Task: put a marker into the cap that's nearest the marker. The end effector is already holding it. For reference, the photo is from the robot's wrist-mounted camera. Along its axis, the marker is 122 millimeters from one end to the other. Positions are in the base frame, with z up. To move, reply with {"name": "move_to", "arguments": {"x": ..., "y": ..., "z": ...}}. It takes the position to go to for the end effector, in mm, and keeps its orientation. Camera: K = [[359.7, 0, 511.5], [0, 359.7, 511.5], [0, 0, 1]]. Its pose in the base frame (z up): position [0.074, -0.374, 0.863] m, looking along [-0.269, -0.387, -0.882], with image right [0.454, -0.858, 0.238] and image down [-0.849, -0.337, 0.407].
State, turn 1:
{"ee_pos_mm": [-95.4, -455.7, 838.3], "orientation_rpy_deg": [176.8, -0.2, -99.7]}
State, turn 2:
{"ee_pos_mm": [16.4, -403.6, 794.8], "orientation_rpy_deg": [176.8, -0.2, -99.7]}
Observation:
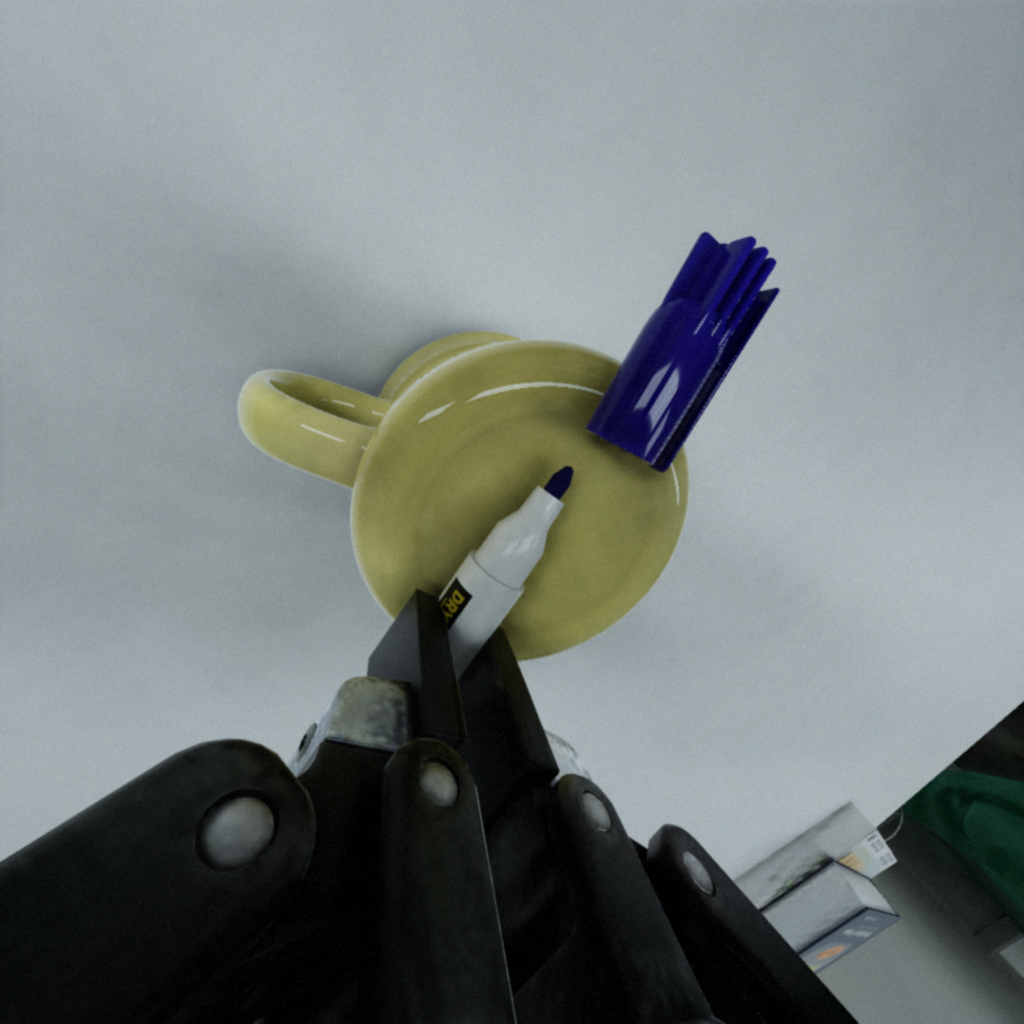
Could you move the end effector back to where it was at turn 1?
{"name": "move_to", "arguments": {"x": -95.4, "y": -455.7, "z": 838.3}}
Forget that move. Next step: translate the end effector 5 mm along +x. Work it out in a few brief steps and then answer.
Now at [16.4, -403.6, 794.8]
Move by [5.0, 0.0, 0.0]
x: 16.4 + 5.0 = 21.4
y: -403.6 + 0.0 = -403.6
z: 794.8 + 0.0 = 794.8
So: {"name": "move_to", "arguments": {"x": 21.4, "y": -403.6, "z": 794.8}}
